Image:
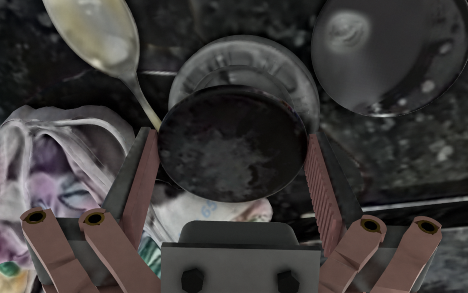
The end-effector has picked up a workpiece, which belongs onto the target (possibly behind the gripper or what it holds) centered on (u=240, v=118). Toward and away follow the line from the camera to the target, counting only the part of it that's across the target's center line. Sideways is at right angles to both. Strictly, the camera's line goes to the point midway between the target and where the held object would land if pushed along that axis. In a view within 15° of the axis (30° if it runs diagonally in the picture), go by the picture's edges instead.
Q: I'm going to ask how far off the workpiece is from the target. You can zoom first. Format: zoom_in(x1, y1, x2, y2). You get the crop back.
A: zoom_in(60, 0, 350, 290)
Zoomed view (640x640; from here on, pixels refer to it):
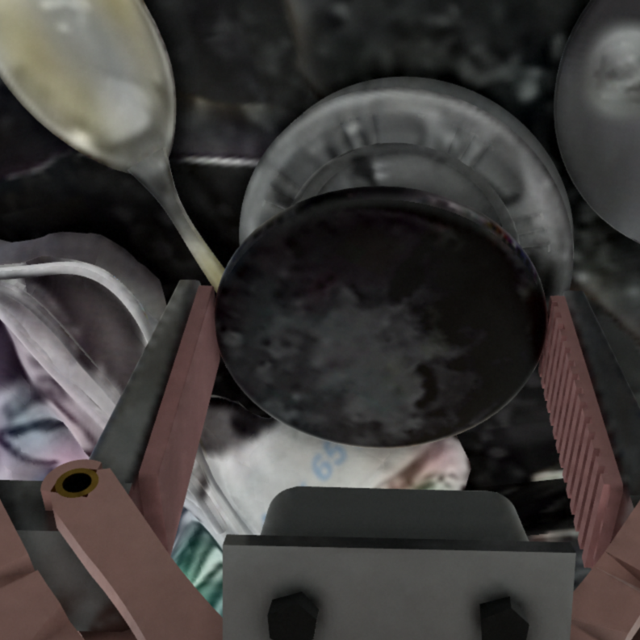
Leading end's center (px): (380, 325)

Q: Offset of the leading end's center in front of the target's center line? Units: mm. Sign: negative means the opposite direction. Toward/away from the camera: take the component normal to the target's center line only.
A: -6.9

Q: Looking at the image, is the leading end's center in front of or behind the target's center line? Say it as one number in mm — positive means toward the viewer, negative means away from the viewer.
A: -6.9
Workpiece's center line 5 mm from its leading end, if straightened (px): (376, 336)
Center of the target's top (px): (399, 262)
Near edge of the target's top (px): (461, 121)
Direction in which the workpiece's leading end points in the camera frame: [0.01, -0.65, 0.76]

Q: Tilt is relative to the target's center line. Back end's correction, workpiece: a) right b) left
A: b

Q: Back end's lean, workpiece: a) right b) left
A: a

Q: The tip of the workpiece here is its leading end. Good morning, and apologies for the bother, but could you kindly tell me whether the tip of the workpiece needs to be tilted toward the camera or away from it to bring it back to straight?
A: Away
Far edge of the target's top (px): (346, 381)
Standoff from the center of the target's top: 18.1 mm
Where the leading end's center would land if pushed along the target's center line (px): (395, 290)
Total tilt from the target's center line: 17 degrees
